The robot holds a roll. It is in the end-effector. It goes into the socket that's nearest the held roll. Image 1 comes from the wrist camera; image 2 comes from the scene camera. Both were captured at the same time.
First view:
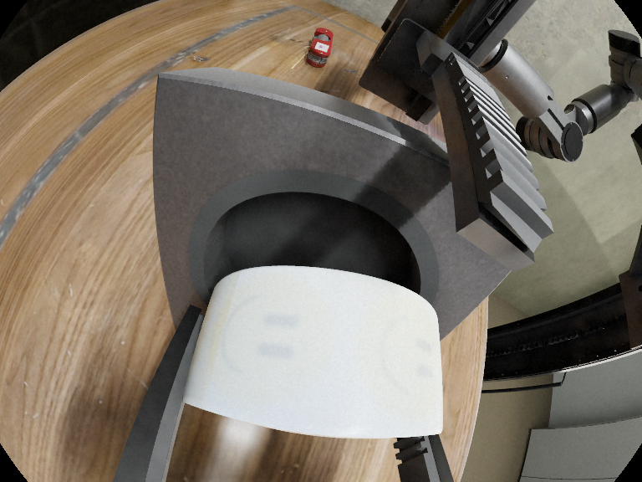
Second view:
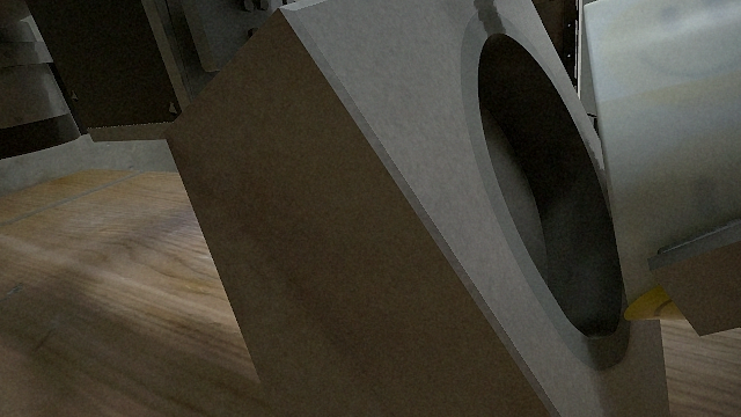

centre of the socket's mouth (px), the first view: (304, 294)
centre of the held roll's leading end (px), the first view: (320, 327)
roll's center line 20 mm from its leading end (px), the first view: (311, 393)
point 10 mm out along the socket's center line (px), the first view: (299, 321)
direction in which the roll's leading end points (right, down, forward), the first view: [0.13, -0.77, 0.62]
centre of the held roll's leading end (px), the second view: (604, 165)
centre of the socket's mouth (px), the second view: (560, 177)
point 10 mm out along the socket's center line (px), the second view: (611, 161)
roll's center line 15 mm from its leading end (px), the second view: (689, 152)
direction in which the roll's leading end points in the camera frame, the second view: [-0.85, 0.12, 0.52]
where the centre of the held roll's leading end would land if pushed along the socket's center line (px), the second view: (570, 176)
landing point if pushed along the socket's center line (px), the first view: (323, 308)
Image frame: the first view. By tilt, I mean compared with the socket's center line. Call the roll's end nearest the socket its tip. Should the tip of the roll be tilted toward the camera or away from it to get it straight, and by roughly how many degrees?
Away from the camera, 15°
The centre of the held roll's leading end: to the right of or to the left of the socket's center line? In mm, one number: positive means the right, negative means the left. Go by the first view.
6.3
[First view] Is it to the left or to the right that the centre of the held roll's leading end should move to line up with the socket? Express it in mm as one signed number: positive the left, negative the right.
6.3
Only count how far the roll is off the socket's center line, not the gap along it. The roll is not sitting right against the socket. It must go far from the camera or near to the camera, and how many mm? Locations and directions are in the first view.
Near to the camera, by 5.0 mm.
